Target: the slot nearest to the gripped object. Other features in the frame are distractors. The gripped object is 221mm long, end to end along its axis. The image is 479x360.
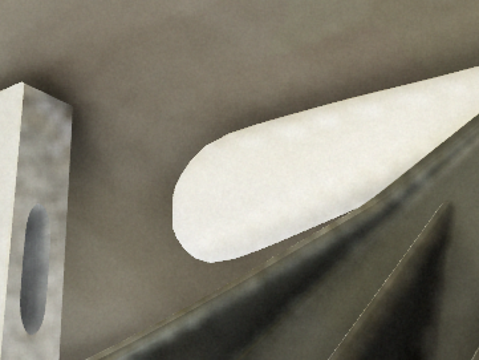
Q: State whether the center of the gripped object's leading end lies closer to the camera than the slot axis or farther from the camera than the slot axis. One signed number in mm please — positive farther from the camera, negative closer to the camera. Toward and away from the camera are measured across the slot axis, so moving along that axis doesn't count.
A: 10.9
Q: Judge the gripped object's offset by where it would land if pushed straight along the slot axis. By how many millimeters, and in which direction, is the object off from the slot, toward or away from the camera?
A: 10.9 mm away from the camera
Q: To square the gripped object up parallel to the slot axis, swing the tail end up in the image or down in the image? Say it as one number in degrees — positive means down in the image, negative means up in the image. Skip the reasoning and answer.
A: 0
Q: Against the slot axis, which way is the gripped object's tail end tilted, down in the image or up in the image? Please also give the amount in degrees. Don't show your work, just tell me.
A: 0°
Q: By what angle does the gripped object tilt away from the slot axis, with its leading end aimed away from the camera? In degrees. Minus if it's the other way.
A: 2
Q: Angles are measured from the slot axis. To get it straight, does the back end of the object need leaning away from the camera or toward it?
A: Away from the camera
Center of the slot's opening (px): [35, 267]
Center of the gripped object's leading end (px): [174, 214]
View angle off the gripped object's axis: 53°
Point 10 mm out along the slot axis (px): [80, 250]
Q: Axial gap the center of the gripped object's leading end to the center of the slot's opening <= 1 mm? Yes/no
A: No
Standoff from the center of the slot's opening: 22.0 mm
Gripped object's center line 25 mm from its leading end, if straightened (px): [296, 169]
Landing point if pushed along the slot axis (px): [76, 250]
